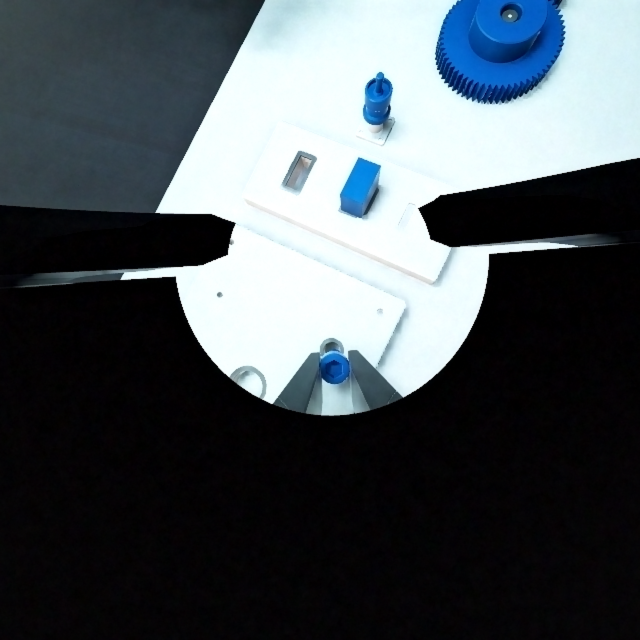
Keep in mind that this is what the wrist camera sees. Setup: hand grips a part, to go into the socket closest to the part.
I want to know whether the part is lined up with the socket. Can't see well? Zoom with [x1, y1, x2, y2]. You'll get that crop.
[280, 310, 380, 410]
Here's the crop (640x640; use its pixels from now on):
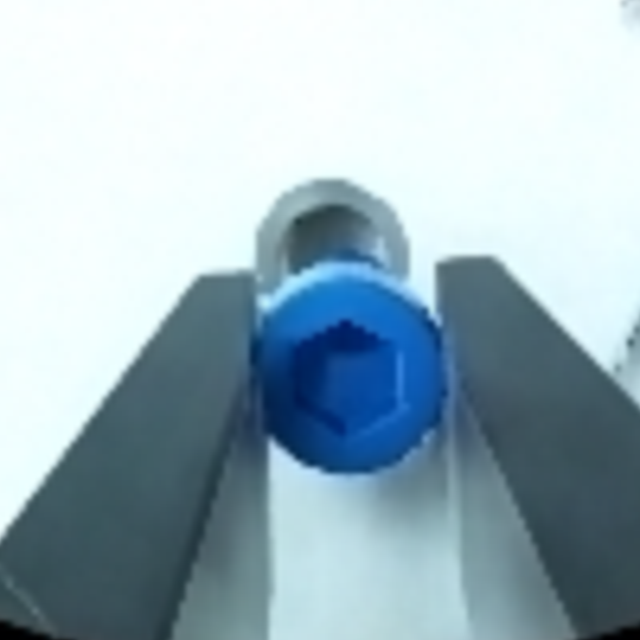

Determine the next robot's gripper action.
Swing the part's tail end 3 degrees left and 7 degrees up in the image, pivoting on its leading end. Move the part 1.6 mm left and 3.5 mm up in the image. Then push it straight in.

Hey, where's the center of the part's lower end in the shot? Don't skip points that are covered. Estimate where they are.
(348, 302)

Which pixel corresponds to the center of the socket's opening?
(331, 257)

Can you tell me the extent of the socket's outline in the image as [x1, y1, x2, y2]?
[277, 204, 386, 312]

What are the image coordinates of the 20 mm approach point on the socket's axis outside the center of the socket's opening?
(310, 262)

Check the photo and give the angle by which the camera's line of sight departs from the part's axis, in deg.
9 degrees

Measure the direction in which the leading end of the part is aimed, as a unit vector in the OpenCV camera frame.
[0.05, -0.02, 1.00]

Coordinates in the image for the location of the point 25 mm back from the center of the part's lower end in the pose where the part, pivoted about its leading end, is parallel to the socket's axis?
(324, 317)

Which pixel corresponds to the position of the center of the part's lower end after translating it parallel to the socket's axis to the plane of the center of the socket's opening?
(350, 301)

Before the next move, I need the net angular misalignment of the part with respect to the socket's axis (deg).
7 degrees
